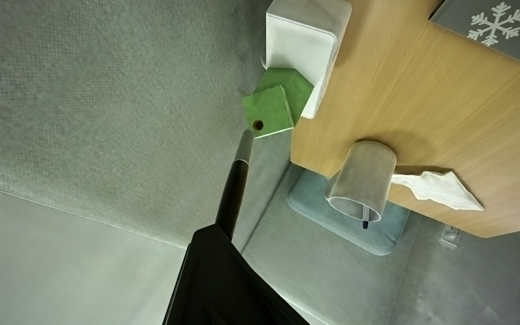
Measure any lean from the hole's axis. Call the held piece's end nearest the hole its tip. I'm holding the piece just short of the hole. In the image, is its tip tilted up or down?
Up

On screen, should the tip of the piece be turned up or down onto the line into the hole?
down

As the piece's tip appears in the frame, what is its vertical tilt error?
Tip tilted up

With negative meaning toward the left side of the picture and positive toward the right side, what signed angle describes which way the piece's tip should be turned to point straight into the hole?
+7.6°

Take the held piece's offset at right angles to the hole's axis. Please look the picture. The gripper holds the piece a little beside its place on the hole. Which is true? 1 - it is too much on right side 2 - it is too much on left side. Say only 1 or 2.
2

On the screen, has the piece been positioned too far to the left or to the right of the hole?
It has been positioned too far to the left.
